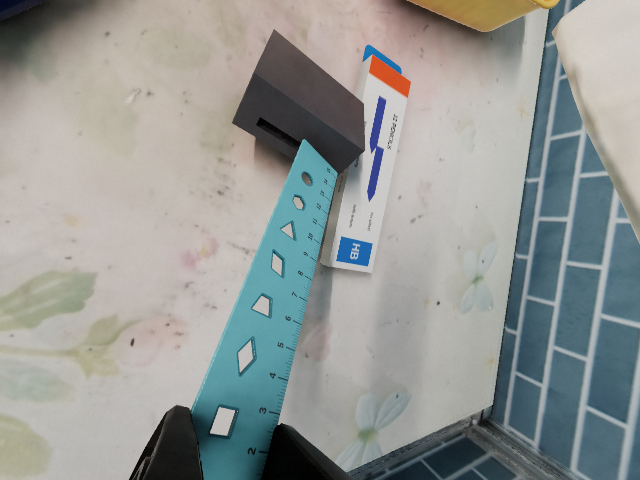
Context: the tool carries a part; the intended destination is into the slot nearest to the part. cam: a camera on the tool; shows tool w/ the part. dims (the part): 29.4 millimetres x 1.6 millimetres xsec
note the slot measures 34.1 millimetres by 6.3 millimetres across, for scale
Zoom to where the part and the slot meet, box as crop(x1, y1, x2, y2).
crop(190, 60, 470, 340)
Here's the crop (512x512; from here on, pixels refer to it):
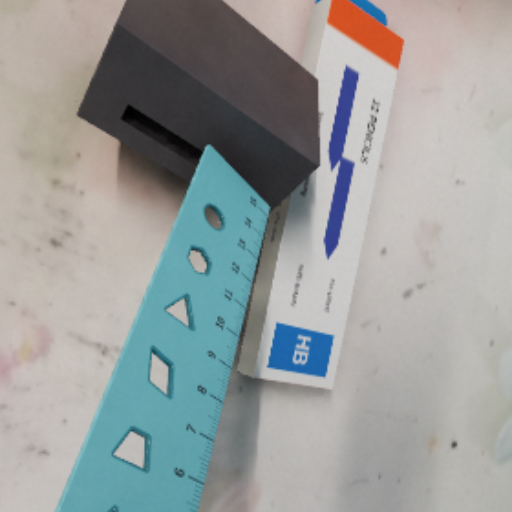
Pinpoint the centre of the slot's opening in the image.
[171, 141]
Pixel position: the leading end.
[239, 177]
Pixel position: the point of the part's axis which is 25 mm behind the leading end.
[223, 229]
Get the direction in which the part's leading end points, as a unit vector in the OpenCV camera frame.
[0.19, -0.80, 0.57]
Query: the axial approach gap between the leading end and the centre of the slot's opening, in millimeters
11.0
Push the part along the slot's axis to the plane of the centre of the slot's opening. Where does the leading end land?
[242, 156]
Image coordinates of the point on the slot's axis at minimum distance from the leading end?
[166, 162]
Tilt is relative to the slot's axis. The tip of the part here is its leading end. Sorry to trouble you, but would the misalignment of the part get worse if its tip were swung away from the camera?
Yes
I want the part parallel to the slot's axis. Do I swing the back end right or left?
Right
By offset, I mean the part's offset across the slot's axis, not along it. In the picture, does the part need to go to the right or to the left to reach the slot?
It needs to go to the left.
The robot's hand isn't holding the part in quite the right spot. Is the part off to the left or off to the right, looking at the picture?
It's off to the right.
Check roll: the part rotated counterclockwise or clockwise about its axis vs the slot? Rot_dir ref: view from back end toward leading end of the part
Clockwise
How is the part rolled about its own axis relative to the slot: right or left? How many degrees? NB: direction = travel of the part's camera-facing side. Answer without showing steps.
10.8° right
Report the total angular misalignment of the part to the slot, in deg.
7.3
